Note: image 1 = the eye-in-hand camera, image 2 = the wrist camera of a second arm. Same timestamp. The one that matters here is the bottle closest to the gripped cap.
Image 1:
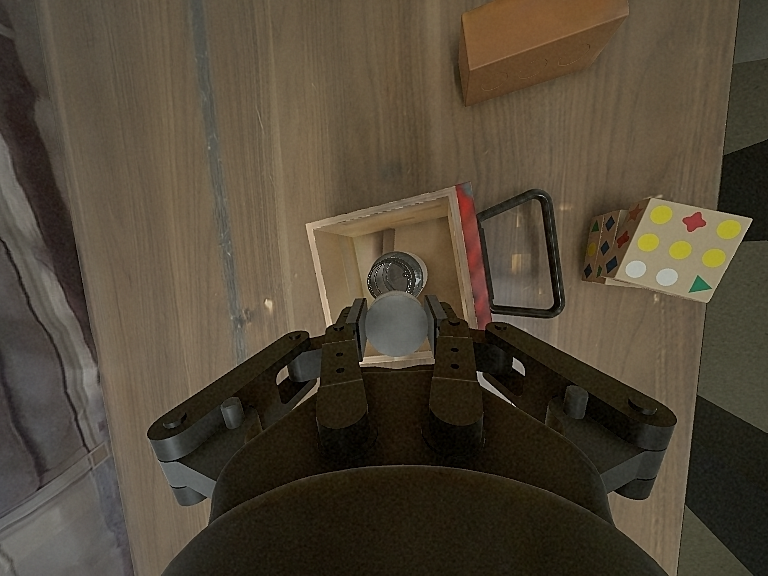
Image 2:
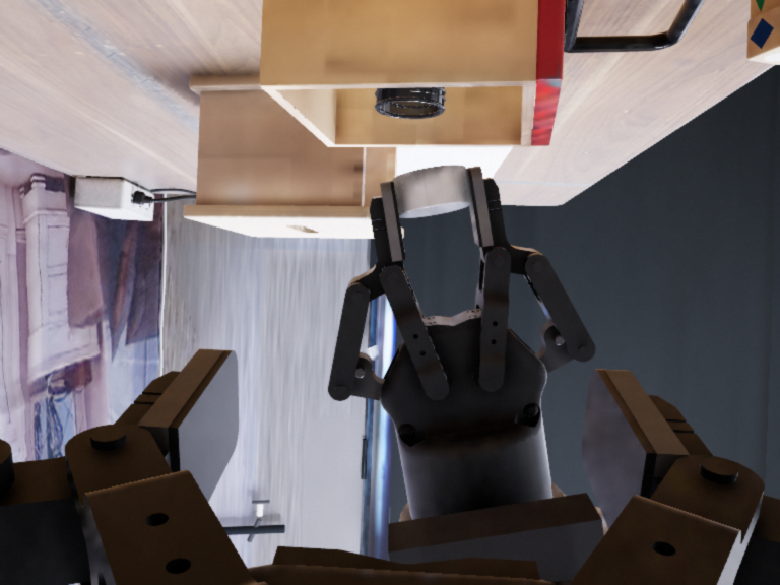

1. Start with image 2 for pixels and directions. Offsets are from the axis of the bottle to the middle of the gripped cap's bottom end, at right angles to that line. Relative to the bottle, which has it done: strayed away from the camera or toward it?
away
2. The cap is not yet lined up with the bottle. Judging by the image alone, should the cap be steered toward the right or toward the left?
Toward the left
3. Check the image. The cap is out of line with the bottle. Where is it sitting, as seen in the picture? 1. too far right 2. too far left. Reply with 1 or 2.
1
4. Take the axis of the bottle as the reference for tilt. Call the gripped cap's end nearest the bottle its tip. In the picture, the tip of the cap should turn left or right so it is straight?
right
